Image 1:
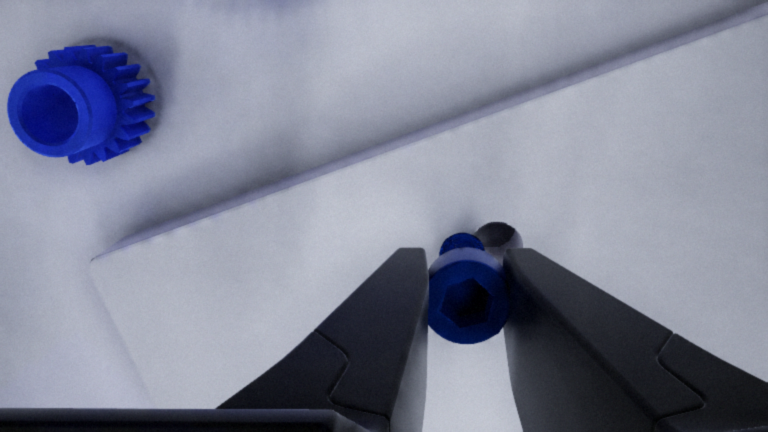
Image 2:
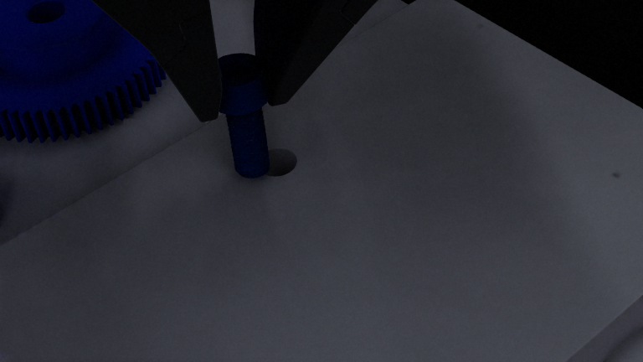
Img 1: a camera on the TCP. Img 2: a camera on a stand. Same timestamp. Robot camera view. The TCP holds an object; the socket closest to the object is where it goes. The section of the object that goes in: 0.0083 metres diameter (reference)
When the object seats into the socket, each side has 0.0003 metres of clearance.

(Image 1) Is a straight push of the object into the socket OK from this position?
Not yet. Tilt the object's tail end 4 degrees further from the camera, pivoting on its leading end. Move the object 6.2 mm to the right. Then slide it straight in.
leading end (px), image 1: (462, 254)
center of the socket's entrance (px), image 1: (496, 247)
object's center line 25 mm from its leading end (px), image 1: (467, 297)
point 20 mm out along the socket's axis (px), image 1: (504, 287)
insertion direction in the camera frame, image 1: [0.09, -0.27, 0.96]
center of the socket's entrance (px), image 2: (276, 161)
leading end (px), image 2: (252, 167)
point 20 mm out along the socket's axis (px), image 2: (267, 97)
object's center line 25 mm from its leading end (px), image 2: (238, 80)
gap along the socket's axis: 1.4 mm
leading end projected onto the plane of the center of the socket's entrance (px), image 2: (253, 171)
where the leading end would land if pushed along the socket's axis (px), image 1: (462, 251)
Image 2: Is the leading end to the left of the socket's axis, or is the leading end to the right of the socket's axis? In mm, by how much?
left, 5.8 mm
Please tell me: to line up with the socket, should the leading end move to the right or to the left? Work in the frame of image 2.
right
